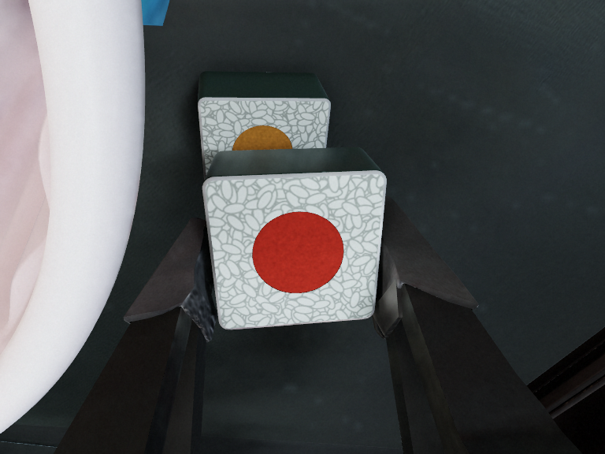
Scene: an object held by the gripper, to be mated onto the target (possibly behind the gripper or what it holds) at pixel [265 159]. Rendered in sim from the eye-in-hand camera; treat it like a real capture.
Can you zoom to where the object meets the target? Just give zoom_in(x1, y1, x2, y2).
zoom_in(140, 60, 420, 340)
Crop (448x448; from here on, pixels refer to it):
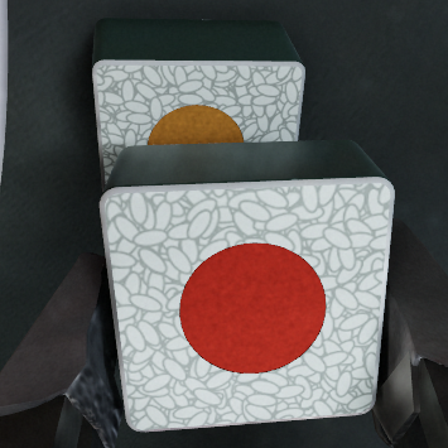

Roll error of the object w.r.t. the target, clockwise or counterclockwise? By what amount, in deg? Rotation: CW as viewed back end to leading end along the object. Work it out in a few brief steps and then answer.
Across its leading end, its midline runs from x=128, y=257 to x=357, y=248
Matched to the target, that would run from x=127, y=251 to x=356, y=254
So it's rolled about 3° counterclockwise
Final answer: counterclockwise, 3 degrees

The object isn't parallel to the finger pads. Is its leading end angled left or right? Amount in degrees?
left, 1 degree

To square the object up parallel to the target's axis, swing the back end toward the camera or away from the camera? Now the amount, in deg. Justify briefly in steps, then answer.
If it were straight, the object would be seen about 39° from end-on
It's seen about 23° from end-on
Its back end leans 39 - 23 = 16° toward the camera, so its leading end points away from the camera
Final answer: away, 16 degrees

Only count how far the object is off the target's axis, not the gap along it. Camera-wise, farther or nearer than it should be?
Farther

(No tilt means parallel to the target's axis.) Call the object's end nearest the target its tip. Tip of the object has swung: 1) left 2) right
2

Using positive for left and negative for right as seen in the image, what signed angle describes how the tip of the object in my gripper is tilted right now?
-3°

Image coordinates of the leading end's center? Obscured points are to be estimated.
x=243, y=253

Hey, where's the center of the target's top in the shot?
x=200, y=158

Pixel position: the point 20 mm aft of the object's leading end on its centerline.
x=250, y=309

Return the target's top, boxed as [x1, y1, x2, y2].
[88, 60, 309, 243]

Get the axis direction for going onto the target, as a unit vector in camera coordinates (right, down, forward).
[-0.16, -0.62, 0.77]

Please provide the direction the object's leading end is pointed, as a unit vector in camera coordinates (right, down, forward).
[-0.07, -0.40, 0.91]

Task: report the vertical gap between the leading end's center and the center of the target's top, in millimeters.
23.9 mm

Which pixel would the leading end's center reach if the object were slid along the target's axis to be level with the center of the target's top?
x=225, y=177
